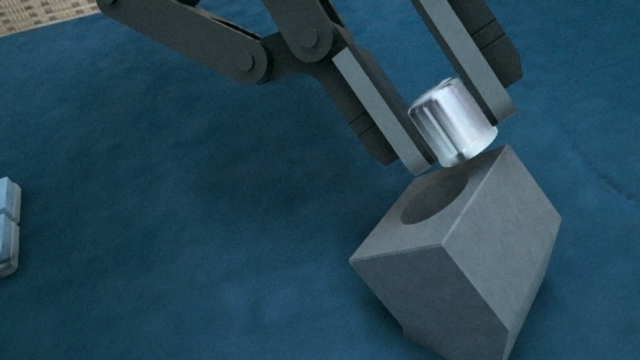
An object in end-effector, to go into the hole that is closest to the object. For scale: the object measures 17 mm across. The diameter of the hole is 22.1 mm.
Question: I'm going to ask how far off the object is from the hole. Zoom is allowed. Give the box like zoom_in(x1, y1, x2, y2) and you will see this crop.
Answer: zoom_in(290, 10, 610, 330)
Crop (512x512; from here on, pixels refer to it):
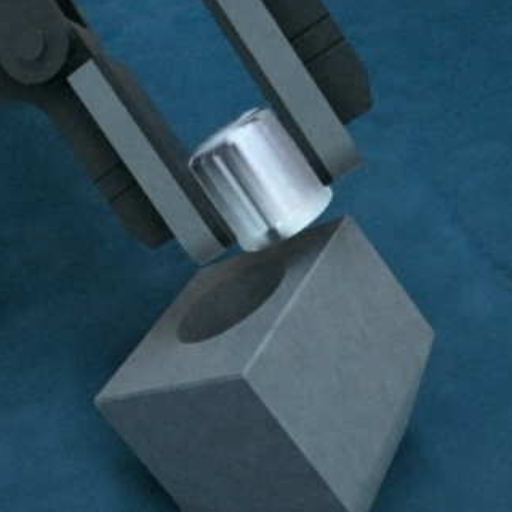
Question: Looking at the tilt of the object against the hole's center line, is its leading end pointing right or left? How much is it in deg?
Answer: left, 1°
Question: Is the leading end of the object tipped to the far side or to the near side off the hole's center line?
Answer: far side
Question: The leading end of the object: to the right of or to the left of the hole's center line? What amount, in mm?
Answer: right, 15.5 mm
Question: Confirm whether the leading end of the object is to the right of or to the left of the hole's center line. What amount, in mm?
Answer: right, 15.5 mm
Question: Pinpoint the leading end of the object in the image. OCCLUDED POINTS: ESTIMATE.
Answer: [285, 219]
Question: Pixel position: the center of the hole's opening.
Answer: [229, 300]
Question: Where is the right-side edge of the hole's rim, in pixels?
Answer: [284, 262]
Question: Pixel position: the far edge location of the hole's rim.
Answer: [220, 282]
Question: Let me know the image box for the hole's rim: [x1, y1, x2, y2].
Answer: [176, 260, 286, 343]
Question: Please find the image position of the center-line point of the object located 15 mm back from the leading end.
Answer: [235, 148]
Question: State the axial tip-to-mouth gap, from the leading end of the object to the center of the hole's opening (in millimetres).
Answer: 5.6 mm
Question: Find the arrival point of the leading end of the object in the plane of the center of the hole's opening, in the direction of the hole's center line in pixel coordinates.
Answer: [304, 244]
